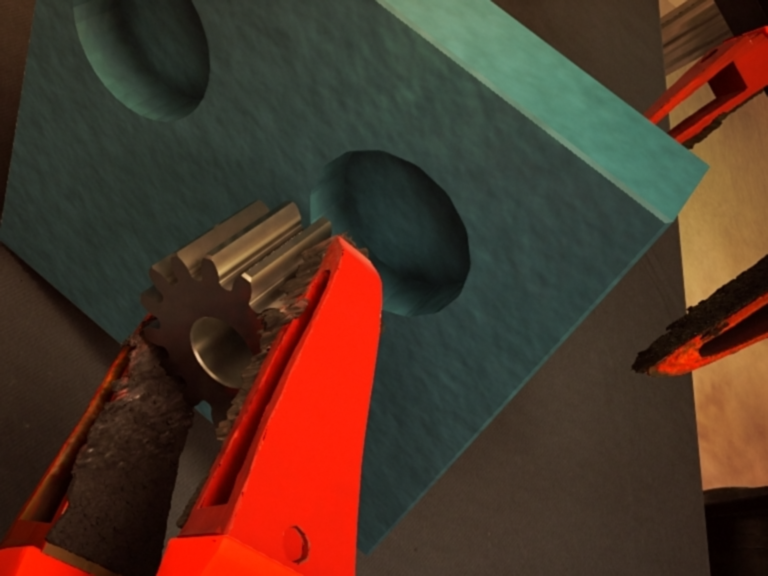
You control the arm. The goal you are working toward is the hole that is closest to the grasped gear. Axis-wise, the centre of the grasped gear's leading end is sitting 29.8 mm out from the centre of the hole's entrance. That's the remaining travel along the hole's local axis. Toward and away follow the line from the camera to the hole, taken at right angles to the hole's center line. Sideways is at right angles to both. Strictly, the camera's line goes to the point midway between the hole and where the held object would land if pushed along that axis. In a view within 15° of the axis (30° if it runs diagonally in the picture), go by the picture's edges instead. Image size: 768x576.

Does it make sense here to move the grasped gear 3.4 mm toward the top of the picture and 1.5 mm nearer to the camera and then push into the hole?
Not yet. That move goes the wrong way. Shift the grasped gear 3.4 mm toward the bottom of the picture and 1.5 mm nearer to the camera. Then push it straight in.

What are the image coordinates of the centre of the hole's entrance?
(386, 236)

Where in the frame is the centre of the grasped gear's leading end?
(299, 291)

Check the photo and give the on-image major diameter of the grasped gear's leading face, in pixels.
201

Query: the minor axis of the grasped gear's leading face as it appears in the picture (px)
135

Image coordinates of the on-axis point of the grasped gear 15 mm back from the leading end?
(255, 326)

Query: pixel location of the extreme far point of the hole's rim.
(338, 278)

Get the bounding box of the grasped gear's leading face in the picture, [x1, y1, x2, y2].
[221, 199, 386, 376]

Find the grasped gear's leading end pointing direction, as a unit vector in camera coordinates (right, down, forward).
[0.52, -0.46, 0.72]

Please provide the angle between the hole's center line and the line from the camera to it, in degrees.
43

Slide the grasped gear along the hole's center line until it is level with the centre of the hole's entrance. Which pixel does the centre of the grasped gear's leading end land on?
(373, 228)
